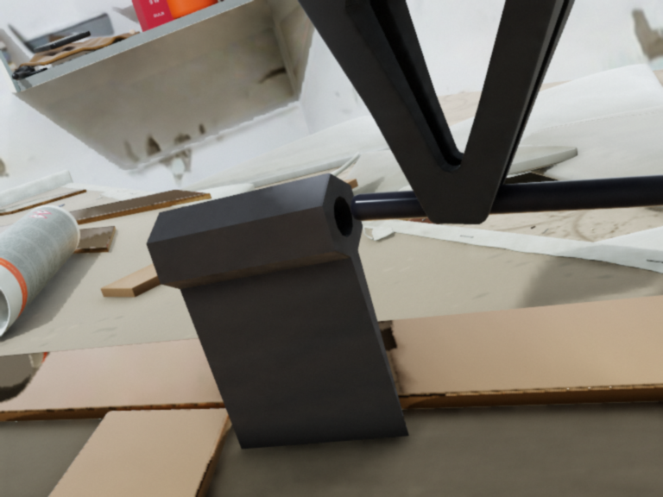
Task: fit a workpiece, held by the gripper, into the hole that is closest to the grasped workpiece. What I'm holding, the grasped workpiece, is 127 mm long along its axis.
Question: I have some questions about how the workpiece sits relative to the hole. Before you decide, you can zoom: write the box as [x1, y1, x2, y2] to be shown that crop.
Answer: [310, 130, 450, 270]
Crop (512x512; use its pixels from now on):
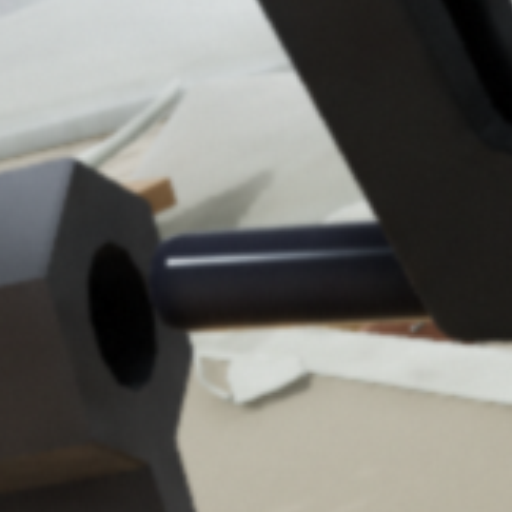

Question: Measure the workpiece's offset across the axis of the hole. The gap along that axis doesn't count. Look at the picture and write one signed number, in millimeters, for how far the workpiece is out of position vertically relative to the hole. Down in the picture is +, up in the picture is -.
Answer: -2 mm

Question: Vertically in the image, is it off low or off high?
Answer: High

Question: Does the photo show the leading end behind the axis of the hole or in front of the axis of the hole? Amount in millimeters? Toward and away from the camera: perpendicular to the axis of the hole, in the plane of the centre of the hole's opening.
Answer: 0 mm

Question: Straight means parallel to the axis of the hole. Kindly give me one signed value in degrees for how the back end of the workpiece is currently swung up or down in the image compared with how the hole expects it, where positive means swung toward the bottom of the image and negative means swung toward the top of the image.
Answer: +8°

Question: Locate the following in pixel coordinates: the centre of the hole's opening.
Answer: (122, 316)

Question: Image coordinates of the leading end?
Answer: (159, 284)

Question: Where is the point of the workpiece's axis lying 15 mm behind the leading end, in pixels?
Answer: (350, 273)

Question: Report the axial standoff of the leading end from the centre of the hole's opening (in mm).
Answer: 4 mm

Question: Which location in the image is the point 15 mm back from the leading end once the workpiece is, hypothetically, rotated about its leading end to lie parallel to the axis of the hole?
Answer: (346, 244)

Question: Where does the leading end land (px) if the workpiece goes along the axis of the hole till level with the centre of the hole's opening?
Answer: (115, 293)

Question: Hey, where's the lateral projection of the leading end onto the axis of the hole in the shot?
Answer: (166, 307)
